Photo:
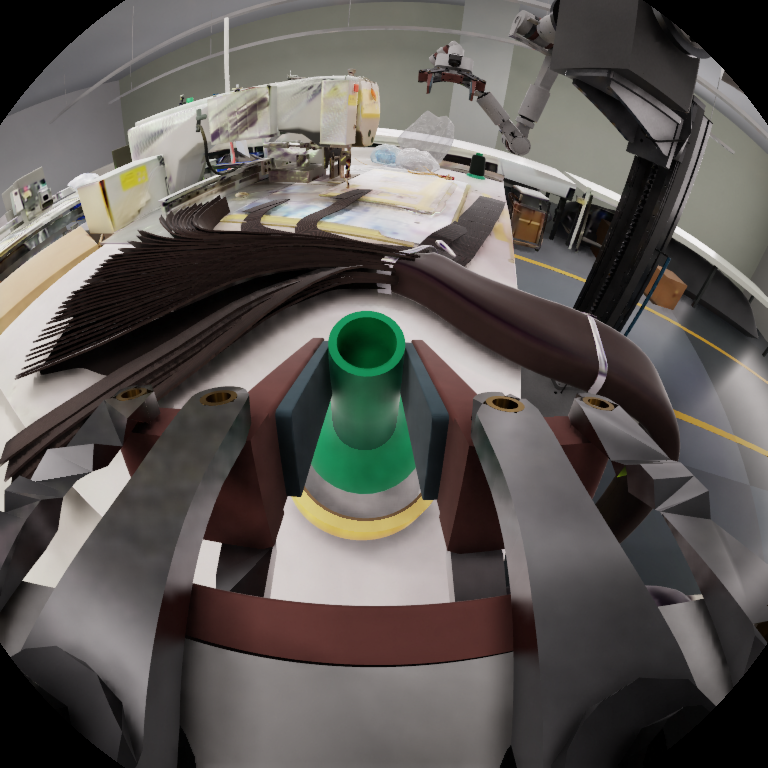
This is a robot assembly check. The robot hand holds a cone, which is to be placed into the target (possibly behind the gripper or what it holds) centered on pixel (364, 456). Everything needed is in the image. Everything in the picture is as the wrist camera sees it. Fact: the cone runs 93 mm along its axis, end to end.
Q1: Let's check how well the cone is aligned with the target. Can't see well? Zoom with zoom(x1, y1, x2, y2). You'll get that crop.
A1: zoom(110, 220, 500, 610)
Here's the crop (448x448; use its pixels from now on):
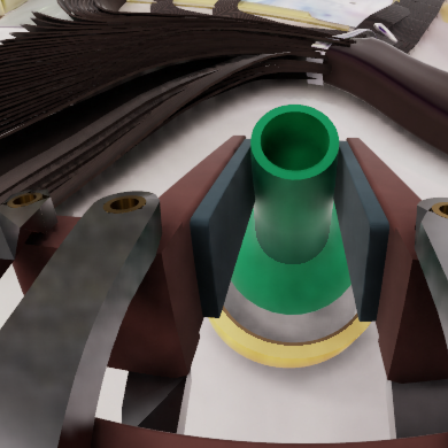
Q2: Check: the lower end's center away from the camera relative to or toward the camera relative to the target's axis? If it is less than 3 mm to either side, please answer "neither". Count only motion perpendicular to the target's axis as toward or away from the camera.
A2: away
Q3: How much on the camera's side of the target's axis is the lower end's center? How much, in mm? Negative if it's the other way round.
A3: -6.5
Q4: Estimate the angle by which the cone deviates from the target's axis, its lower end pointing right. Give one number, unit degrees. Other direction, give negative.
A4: 0.1
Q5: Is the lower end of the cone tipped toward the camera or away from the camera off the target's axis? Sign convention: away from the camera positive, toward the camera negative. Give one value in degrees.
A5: 17.1
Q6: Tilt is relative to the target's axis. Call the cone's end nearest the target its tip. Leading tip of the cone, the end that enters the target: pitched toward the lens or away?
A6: Away
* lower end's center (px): [292, 243]
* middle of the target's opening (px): [291, 271]
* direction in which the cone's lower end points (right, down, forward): [-0.07, 0.41, 0.91]
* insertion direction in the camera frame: [-0.08, 0.66, 0.75]
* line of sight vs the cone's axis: 15.5 deg
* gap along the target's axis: 15.9 mm
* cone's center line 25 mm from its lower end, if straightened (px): [294, 212]
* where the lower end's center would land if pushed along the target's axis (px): [291, 260]
